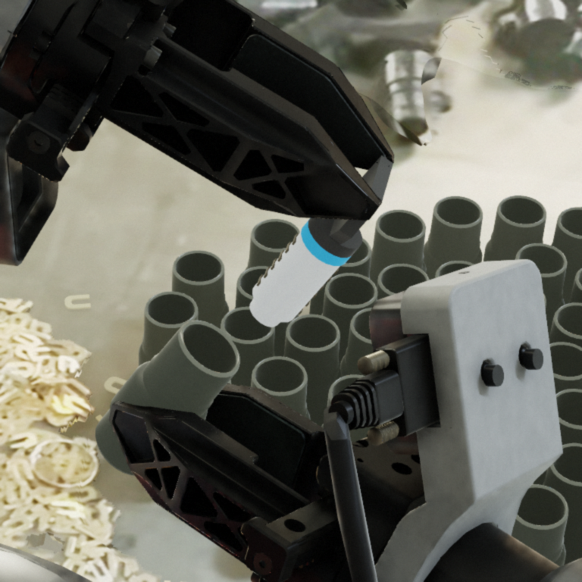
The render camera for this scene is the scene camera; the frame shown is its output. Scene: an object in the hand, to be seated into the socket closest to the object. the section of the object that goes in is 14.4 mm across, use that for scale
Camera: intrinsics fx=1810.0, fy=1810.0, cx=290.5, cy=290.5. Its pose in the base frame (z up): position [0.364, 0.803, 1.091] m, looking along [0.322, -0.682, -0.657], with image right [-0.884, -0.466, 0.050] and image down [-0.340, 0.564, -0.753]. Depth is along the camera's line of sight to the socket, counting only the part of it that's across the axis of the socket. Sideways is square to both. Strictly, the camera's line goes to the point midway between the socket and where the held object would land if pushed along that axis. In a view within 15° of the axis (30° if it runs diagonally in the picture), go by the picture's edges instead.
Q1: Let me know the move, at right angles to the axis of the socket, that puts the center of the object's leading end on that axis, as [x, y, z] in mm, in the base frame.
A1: [4.8, 1.2, 2.8]
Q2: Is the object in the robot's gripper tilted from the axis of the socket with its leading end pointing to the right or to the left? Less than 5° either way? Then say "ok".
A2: ok
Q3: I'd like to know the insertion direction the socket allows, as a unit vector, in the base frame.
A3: [0.44, 0.24, -0.86]
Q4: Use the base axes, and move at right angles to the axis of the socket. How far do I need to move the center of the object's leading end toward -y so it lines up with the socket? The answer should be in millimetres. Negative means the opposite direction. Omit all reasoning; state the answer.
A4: -1.2
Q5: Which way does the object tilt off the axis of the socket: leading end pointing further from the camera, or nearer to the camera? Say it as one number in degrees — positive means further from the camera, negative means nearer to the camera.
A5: 0
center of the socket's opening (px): (210, 347)
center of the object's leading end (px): (264, 313)
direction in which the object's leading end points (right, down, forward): [-0.55, 0.63, 0.54]
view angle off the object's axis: 56°
